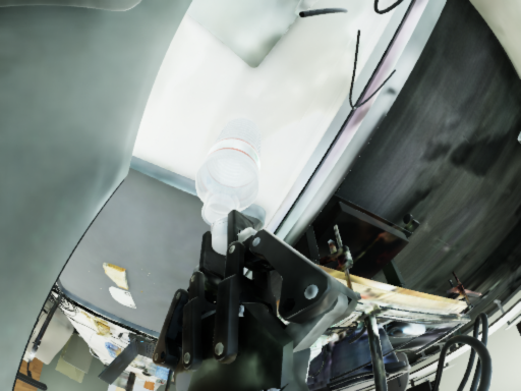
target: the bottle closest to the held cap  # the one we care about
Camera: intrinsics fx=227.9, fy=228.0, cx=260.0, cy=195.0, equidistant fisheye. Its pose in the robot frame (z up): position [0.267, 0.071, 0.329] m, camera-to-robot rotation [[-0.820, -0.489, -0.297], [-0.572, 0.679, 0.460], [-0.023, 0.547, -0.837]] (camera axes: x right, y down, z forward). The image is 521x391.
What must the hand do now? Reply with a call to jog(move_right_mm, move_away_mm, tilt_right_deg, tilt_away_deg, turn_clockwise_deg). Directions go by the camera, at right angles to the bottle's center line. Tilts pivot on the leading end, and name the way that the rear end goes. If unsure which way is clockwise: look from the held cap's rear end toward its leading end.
jog(-9.7, -8.4, -10, -1, 0)

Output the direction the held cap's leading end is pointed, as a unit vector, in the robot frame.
[0.18, 0.04, -0.98]

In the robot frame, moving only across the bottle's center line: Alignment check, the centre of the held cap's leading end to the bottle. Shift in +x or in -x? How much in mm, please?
12.0 mm +x

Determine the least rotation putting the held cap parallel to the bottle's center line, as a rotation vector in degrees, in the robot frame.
[-2, 10, 0]

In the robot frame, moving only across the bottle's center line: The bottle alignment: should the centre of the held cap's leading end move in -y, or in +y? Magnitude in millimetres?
4.8 mm -y

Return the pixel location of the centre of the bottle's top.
x=218, y=215

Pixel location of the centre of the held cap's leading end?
x=228, y=229

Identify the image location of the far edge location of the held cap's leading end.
x=225, y=241

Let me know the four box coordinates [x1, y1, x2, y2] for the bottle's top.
[204, 203, 232, 226]

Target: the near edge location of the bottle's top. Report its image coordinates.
x=220, y=203

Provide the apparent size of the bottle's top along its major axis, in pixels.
29

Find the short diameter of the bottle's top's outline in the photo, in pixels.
22

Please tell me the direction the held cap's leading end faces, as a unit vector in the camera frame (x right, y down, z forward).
[-0.15, -0.60, 0.79]

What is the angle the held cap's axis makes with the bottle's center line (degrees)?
11
